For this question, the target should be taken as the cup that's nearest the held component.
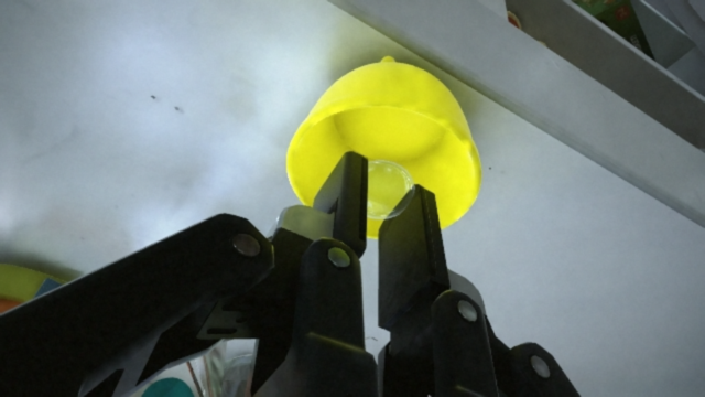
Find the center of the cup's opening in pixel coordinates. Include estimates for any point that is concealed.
(381, 181)

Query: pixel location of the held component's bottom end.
(380, 184)

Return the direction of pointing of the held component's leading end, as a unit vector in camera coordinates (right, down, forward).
[0.04, -0.62, 0.79]

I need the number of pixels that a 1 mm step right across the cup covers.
3.3

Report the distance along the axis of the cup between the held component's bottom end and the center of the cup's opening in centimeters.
0.48 cm

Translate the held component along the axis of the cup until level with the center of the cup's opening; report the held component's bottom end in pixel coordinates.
(381, 173)

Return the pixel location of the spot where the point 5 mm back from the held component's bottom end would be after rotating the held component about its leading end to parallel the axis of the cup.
(378, 197)

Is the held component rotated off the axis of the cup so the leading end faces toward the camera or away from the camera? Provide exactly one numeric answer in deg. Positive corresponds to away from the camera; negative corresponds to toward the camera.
10

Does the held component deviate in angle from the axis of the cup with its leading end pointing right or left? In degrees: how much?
left, 5 degrees

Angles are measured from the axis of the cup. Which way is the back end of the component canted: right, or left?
It's canted right.

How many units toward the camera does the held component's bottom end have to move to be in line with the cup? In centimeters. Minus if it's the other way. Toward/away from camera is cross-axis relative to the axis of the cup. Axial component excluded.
-0.35
